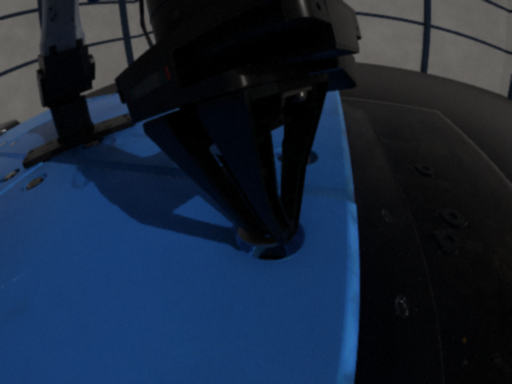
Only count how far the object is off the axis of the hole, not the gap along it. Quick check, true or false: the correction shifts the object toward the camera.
False
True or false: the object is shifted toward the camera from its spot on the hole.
True
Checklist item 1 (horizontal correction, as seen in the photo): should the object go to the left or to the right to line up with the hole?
Right
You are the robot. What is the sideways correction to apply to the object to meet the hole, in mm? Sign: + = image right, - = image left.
+2.9 mm
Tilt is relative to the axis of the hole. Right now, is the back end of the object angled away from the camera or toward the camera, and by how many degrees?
Away from the camera, 11.9 degrees
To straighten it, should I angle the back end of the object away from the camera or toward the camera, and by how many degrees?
Toward the camera, 11.9 degrees
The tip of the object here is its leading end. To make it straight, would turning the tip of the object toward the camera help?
No
